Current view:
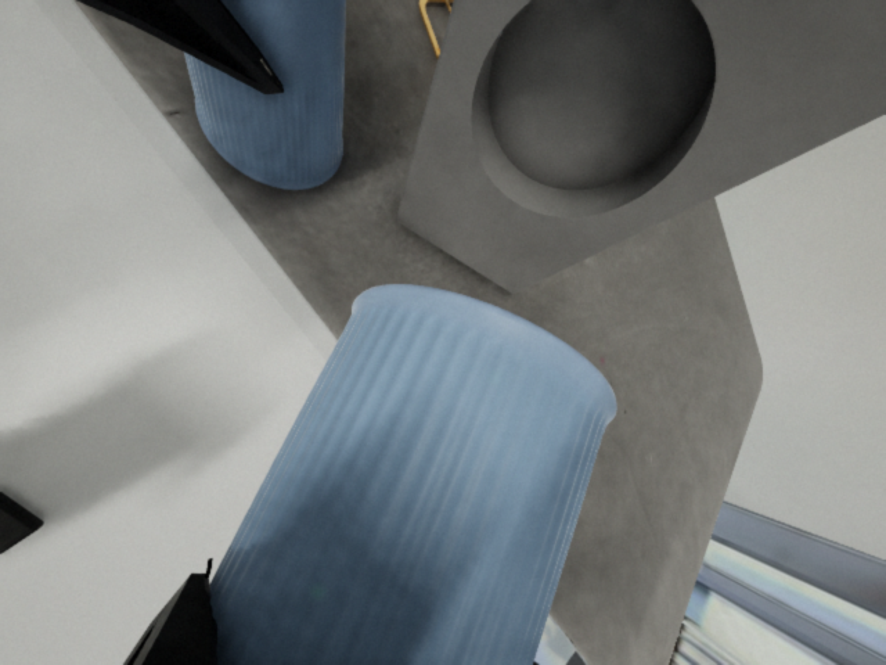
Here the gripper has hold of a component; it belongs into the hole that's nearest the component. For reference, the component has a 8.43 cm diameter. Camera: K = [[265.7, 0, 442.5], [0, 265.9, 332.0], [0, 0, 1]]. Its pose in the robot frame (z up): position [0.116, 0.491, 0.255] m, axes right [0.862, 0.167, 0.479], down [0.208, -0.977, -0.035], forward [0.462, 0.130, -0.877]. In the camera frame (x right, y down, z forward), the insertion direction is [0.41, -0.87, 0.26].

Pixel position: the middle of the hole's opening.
(567, 136)
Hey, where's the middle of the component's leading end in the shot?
(468, 370)
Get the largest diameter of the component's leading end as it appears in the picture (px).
282 px
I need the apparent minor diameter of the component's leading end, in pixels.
102 px
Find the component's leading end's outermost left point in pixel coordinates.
(358, 322)
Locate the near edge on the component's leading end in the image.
(496, 303)
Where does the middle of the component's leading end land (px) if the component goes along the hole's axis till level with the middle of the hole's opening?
(561, 150)
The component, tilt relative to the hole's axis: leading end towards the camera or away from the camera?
away
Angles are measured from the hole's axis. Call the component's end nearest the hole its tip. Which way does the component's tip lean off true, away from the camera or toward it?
Away
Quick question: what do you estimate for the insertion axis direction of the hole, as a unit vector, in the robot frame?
[0.29, 0.96, 0.00]
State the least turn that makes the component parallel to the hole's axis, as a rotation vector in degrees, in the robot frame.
[8, -2, 5]
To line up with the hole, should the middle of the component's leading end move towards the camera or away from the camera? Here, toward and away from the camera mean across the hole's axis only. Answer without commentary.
towards
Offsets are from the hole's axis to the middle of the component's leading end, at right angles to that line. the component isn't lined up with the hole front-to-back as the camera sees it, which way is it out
back, away from the camera
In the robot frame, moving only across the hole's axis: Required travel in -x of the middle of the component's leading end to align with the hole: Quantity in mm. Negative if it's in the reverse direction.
3.3
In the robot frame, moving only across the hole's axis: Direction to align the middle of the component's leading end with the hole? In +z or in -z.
+z
